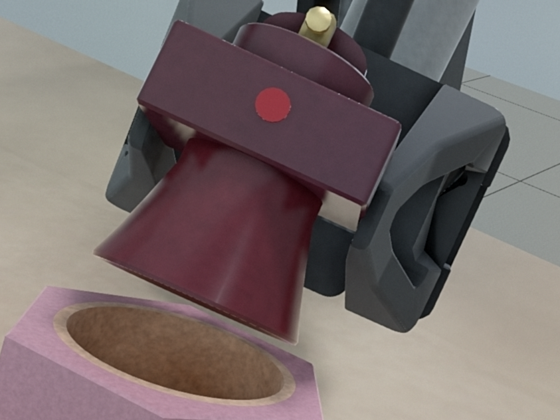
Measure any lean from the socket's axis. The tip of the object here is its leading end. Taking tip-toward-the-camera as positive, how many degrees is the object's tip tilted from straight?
17 degrees
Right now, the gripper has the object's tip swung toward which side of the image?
Left
